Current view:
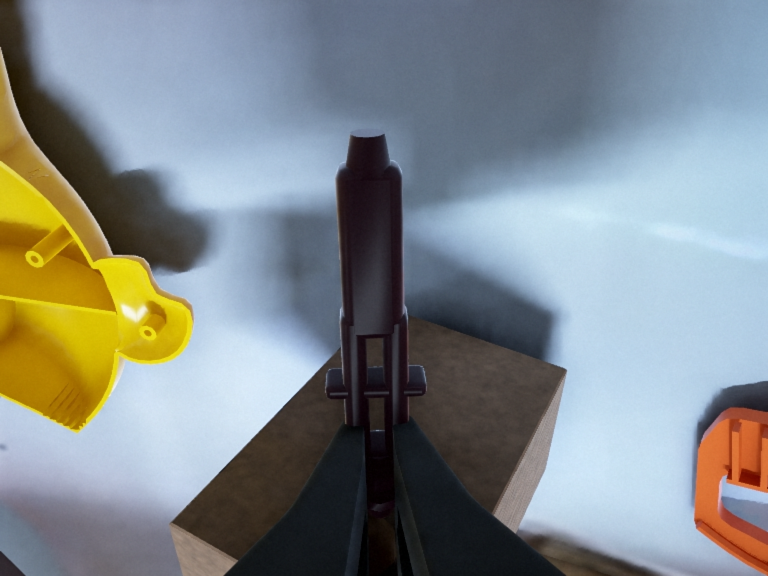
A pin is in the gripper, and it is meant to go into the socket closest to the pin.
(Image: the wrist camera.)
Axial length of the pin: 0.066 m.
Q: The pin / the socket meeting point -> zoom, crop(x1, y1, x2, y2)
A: crop(210, 196, 590, 576)
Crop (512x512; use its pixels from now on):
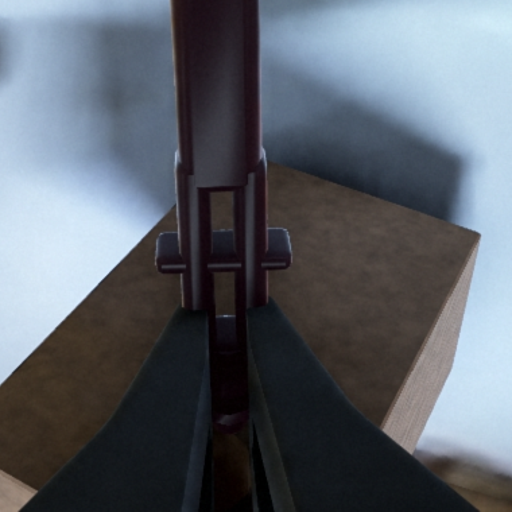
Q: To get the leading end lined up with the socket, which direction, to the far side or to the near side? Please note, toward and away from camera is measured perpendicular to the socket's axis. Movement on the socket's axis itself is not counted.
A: near side
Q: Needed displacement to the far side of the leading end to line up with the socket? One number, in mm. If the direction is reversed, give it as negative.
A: -4.2
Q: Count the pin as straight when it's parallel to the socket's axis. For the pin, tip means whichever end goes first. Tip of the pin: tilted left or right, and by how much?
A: Right by 1.7°
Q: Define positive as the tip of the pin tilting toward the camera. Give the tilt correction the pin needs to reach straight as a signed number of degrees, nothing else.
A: -10.0
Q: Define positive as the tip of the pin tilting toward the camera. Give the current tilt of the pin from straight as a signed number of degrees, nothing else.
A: 10.0
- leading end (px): (229, 428)
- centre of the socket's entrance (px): (204, 468)
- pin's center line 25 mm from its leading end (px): (223, 265)
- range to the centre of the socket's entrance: 12.3 cm
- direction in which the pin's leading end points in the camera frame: [0.02, 0.91, 0.42]
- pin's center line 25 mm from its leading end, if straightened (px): (230, 289)
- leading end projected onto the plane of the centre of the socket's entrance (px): (229, 440)
